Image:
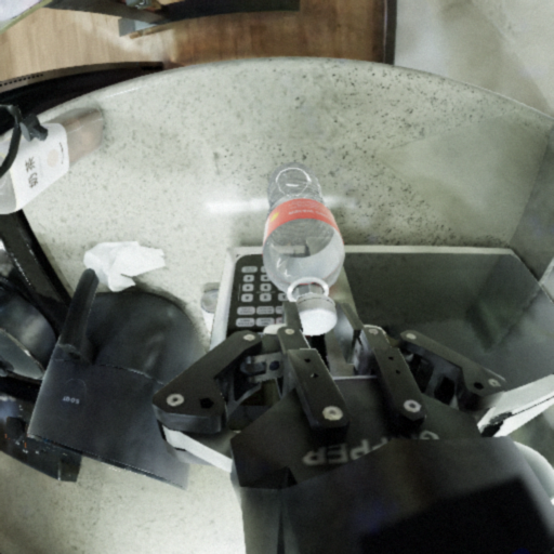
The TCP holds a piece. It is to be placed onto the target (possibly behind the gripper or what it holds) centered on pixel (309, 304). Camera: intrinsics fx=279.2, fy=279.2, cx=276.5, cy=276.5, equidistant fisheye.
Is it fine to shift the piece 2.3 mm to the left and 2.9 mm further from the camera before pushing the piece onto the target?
Yes. It's already straight, so go ahead.

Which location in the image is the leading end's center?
(313, 308)

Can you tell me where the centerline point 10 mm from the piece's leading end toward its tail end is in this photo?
(315, 321)

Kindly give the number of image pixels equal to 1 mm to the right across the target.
1.5

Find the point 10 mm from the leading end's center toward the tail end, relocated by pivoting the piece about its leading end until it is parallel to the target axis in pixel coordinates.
(315, 321)

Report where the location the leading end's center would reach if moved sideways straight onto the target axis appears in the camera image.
(310, 312)
